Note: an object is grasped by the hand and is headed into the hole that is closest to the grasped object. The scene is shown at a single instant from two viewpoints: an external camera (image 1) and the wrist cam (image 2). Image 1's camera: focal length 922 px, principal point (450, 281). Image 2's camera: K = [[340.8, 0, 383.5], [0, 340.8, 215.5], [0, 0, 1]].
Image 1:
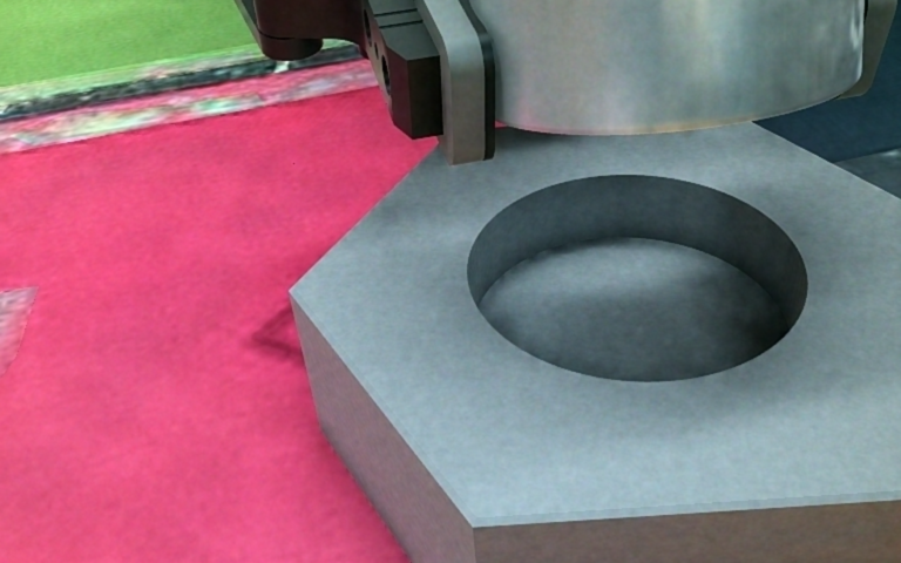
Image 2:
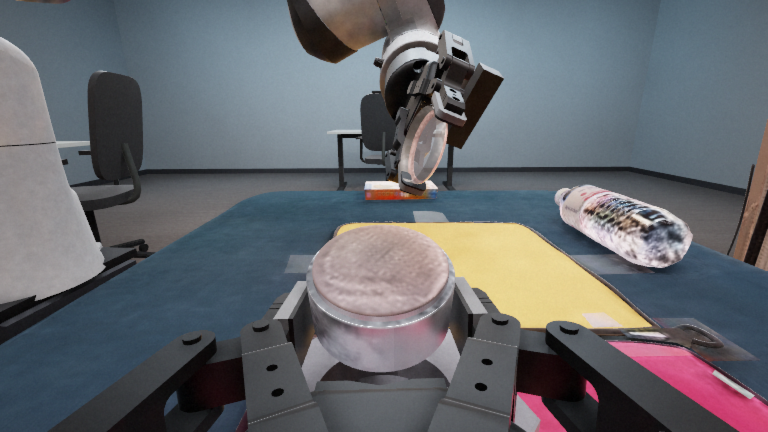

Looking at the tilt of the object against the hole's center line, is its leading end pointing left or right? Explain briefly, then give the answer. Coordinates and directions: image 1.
Leading end at (662, 88)
10 mm back along its center line: (659, 24)
If it were straight, that would be at (667, 28)
The difference has a component of 7.9 px left
At about 6.62 px/mm, that's 7.9 / 6.62 = 1.2 mm
Its tail end leans asin(1.2 / 10) = 7° that way, so its leading end points right
Final answer: right
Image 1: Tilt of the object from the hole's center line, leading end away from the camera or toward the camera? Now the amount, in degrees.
15° toward
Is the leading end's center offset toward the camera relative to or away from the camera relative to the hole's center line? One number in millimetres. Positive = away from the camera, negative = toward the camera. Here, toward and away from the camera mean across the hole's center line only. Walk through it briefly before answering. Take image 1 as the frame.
Image 1: leading end at (662, 88), hole at (632, 263)
Image 2: leading end at (381, 311), hole at (383, 394)
Let g be the gap along the axis, d the offset away from image 1's camera, and s the offset to the right in image 1
s ≈ 2.9 mm
In image 1 it looks 28.4 mm out along the axis: 0.79 g + 0.61 d - 0.01 s = 28.4
In image 2 it looks 31.8 mm out along the axis: 0.73 g - 0.62 d + 0.29 s = 31.8
Solving: g = 39.0 mm, d = -4.0 mm
Final answer: -4.0
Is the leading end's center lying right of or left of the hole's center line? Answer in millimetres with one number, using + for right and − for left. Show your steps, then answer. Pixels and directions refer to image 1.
Leading end at (662, 88), hole at (632, 263)
Gap along the axis ≈ 39.1 mm
Pushed straight in, it lands at (646, 278)
Its miss has a component of 15.4 px right
Scale that way ≈ 5.42 px/mm
Offset = 15.4 / 5.42 = 2.8 mm
Final answer: 2.8
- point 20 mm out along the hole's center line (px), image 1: (638, 174)
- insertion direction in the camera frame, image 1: [0.07, 0.78, 0.62]
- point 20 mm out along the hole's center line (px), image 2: (383, 356)
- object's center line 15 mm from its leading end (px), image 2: (381, 286)
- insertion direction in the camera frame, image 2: [0.01, 0.96, 0.27]
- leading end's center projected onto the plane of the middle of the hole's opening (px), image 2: (382, 385)
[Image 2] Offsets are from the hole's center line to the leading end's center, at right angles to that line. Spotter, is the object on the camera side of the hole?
No
